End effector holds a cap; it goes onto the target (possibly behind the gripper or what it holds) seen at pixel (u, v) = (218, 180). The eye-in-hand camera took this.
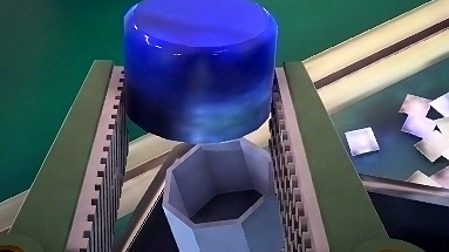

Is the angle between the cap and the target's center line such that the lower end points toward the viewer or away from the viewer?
toward
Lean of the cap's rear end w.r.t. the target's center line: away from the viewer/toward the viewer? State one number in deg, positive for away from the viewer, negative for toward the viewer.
7
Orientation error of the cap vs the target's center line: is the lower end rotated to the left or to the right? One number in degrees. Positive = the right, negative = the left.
-18
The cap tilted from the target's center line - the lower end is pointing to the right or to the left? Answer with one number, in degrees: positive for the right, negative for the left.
-18
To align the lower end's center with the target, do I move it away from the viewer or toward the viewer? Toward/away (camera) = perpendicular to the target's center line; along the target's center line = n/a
toward
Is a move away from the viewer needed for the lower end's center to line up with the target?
no
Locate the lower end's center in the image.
(197, 100)
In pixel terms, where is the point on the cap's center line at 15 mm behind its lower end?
(199, 42)
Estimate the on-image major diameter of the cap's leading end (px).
148
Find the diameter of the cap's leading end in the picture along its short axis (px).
78
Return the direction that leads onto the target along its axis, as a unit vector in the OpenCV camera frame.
[0.25, 0.86, 0.45]
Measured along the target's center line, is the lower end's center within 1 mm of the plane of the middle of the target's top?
no
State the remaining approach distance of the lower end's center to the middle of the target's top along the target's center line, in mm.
21.1 mm
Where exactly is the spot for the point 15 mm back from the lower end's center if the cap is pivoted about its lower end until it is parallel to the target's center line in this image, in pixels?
(180, 50)
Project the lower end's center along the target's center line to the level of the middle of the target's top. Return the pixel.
(218, 166)
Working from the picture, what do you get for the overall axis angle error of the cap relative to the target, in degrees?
19
